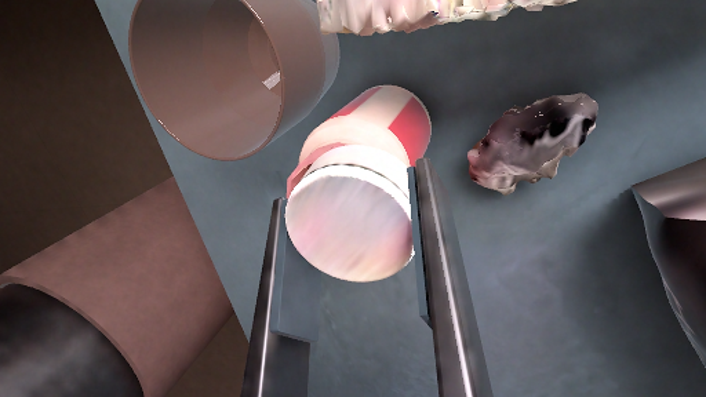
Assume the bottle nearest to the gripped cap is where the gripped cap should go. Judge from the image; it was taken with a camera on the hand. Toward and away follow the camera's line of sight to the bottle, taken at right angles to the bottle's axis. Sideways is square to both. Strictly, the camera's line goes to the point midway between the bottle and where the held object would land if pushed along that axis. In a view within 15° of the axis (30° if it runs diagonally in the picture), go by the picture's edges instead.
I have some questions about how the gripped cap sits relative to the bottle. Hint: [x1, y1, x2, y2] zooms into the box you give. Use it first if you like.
[230, 50, 550, 370]
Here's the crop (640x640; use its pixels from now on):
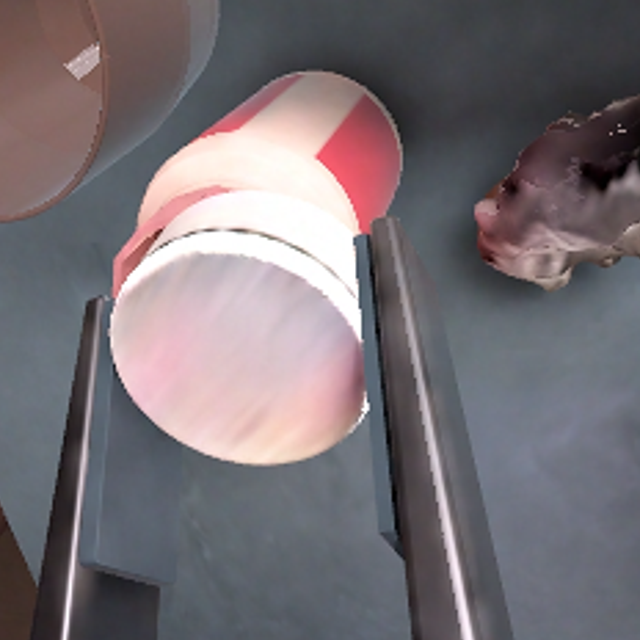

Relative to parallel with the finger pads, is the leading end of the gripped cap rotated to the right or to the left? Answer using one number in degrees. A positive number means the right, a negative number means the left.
0

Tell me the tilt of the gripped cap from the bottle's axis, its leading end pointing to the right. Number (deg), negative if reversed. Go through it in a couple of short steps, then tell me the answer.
Leading end at [263, 299]
10 mm back along its center line: [250, 332]
If it were straight, that would be at [244, 328]
The difference has a component of 6.6 px to the right
At about 6.31 px/mm, that's 6.6 / 6.31 = 1.0 mm
Its rear end leans asin(1.0 / 10) = 6° that way, so its leading end points to the left
Final answer: -6

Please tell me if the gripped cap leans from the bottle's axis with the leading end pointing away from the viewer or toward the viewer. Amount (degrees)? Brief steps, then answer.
If it were straight, the gripped cap would be seen about 33° from end-on
It's seen about 34° from end-on
Its rear end leans 34 - 33 = 1° away from the viewer, so its leading end points toward the viewer
Final answer: toward, 1°

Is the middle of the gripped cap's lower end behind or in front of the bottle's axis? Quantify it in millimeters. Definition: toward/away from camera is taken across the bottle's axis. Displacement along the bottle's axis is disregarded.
in front, 11.2 mm

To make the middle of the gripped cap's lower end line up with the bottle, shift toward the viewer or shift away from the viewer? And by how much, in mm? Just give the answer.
away, 11.2 mm
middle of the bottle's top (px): [199, 306]
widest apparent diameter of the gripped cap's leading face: 243 px
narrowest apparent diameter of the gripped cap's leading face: 201 px
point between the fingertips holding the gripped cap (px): [257, 295]
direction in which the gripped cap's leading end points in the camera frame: [0.23, -0.52, 0.82]
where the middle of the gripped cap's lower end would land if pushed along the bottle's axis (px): [268, 292]
